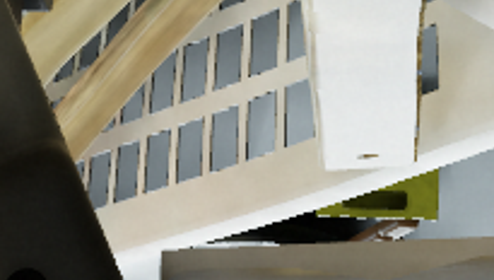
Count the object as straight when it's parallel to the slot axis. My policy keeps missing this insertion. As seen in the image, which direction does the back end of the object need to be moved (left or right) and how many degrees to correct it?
Left, 2 degrees

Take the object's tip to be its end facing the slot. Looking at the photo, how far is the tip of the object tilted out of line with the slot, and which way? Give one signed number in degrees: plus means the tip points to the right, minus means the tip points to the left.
-2°

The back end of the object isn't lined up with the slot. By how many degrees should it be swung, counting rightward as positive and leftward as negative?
-2°

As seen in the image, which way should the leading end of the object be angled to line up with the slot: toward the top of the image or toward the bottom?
top

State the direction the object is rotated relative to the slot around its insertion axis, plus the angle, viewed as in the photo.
counterclockwise, 5°

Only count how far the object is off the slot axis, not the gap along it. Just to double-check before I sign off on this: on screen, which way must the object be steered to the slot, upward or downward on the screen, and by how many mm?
Downward, 10.4 mm

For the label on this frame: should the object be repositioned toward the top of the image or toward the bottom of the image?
Bottom

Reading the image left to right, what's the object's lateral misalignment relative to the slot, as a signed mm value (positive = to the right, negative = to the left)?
+2.6 mm

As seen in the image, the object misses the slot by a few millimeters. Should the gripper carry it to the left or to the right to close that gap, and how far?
To the left, 2.6 mm
